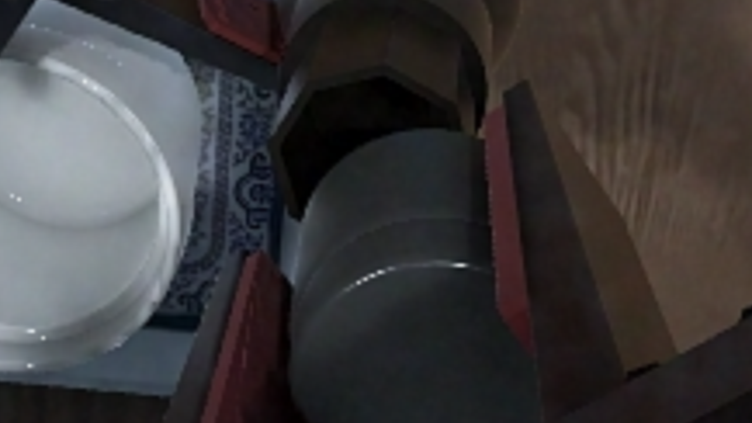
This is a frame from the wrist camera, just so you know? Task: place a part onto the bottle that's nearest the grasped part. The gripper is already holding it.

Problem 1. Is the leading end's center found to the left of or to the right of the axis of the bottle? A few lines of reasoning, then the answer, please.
Leading end at [429, 243], bottle at [371, 161]
Gap along the axis ≈ 5.8 mm
Pushed straight on, it lands at [430, 221]
Its miss has a component of 65.2 px to the right
Scale that way ≈ 8.03 px/mm
Offset = 65.2 / 8.03 = 8.1 mm
=> right
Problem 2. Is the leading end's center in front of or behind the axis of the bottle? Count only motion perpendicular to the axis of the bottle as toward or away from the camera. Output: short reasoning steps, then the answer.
Leading end at [429, 243], bottle at [371, 161]
Gap along the axis ≈ 5.8 mm
Pushed straight on, it lands at [430, 221]
Its miss has a component of 53.5 px away from the viewer
Scale that way ≈ 7.24 px/mm
Offset = 53.5 / 7.24 = 7.4 mm
=> behind
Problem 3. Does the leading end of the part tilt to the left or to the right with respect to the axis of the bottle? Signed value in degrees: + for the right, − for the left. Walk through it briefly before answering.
Leading end at [429, 243]
20 mm back along its center line: [433, 341]
If it were straight, that would be at [424, 332]
The difference has a component of 10.3 px to the right
At about 9.3 px/mm, that's 10.3 / 9.3 = 1.1 mm
Its back end leans asin(1.1 / 20) = 3° that way, so its leading end points to the left
=> -3
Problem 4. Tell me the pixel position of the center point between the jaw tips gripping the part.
[423, 245]
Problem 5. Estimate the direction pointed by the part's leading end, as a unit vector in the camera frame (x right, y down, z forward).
[-0.05, -0.42, 0.91]
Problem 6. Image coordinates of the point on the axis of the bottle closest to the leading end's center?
[368, 182]
